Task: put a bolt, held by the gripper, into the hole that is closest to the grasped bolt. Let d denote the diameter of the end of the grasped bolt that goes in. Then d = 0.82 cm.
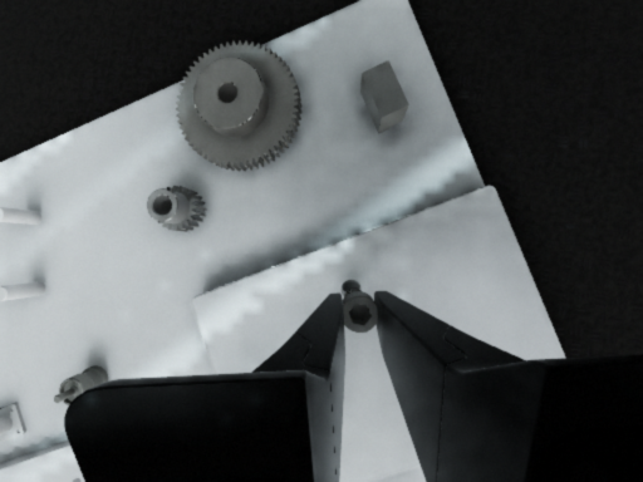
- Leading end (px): [353, 296]
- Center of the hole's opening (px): [351, 289]
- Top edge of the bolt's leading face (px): [353, 286]
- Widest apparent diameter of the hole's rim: 20 px
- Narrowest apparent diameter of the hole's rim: 19 px
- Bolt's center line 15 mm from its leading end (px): [356, 304]
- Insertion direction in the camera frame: [0.10, 0.02, 0.99]
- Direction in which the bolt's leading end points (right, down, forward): [0.03, -0.03, 1.00]
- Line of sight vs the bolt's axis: 13°

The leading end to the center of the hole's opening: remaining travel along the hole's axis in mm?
Hard to tell from nearly end-on: roughly 0 to 14 mm. A side view would settle it.
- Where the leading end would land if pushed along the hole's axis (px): [353, 293]

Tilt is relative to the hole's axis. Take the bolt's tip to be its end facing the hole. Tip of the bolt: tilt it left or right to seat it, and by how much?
Right by 4°

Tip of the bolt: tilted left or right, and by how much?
Left by 4°

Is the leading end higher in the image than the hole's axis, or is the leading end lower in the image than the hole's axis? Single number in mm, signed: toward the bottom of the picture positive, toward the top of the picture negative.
2.0
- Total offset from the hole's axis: 2.2 mm
